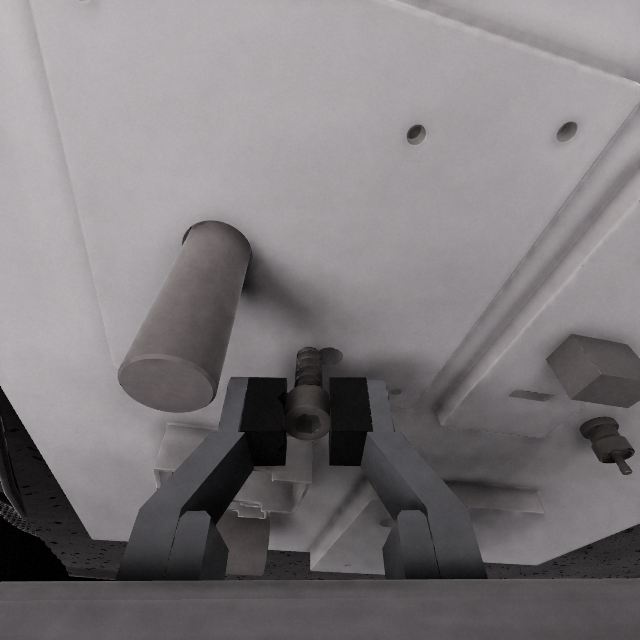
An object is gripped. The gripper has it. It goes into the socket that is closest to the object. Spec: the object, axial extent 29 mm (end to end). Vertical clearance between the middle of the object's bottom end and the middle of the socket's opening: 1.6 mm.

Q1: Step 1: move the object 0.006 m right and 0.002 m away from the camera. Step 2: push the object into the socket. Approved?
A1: No. Swing the object's rear end 11.7° away from the camera, pivoting on its leading end. Then make that move, and push it straight in.
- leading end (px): [309, 356]
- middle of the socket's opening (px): [329, 357]
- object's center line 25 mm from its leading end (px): [307, 414]
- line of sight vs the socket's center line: 48.9°
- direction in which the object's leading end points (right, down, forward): [-0.01, -0.52, 0.86]
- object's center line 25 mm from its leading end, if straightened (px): [308, 426]
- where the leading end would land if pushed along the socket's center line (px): [309, 352]
